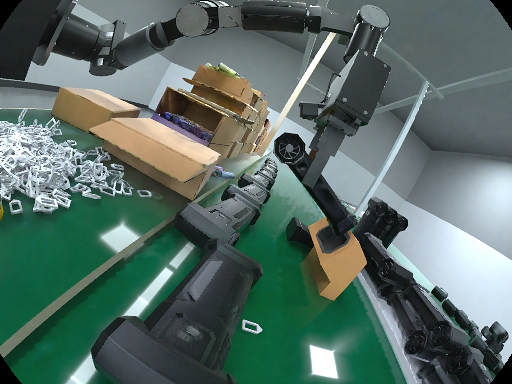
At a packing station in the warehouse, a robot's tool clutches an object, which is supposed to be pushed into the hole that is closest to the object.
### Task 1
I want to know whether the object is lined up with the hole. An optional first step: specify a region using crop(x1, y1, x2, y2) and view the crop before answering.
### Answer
crop(270, 100, 470, 300)
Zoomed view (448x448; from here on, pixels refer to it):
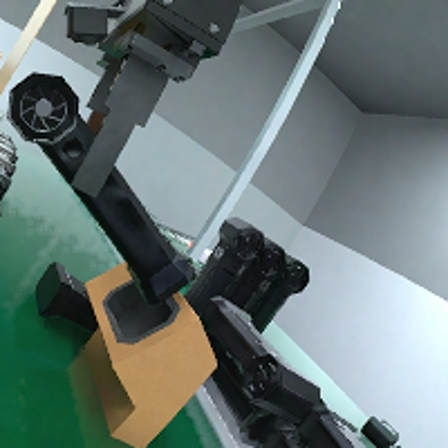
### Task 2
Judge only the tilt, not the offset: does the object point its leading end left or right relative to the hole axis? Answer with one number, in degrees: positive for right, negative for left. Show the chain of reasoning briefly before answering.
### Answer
Leading end at (162, 275)
50 mm back along its center line: (122, 217)
If it were straight, that would be at (131, 213)
The difference has a component of 10.3 px left
At about 1.57 px/mm, that's 10.3 / 1.57 = 6.6 mm
Its back end leans asin(6.6 / 50) = 8° that way, so its leading end points right
=> +8
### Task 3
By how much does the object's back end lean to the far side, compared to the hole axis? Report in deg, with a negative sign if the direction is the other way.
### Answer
+3
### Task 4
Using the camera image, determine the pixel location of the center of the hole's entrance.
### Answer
(138, 305)
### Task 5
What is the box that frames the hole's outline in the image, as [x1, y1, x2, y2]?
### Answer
[107, 277, 172, 338]
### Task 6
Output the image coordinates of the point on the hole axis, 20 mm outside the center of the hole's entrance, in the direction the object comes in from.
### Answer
(126, 281)
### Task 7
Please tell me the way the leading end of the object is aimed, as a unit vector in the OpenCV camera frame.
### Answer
[0.62, 0.78, 0.09]
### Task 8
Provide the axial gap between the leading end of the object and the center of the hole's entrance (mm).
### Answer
5.6
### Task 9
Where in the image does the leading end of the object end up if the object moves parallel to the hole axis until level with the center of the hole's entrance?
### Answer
(165, 282)
